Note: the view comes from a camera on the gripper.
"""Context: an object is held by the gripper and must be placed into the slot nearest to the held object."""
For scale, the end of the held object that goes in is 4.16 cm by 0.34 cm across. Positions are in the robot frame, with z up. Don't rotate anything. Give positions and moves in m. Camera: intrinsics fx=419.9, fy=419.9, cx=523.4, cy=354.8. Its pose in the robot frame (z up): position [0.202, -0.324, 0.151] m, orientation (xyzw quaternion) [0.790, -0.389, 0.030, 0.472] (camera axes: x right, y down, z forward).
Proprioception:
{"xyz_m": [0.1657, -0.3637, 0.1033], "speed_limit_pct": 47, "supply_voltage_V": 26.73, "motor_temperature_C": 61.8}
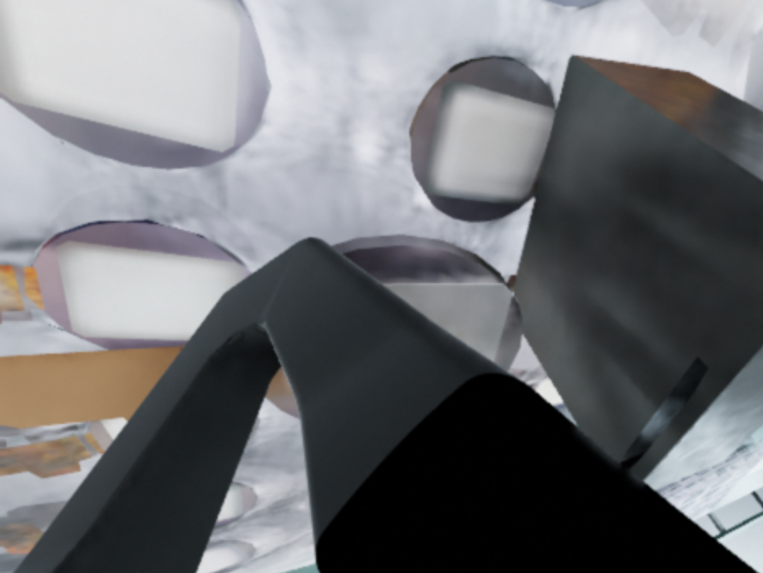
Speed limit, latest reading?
47%
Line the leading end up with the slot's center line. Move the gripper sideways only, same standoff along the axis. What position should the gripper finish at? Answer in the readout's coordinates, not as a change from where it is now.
[0.1488, -0.3763, 0.1179]
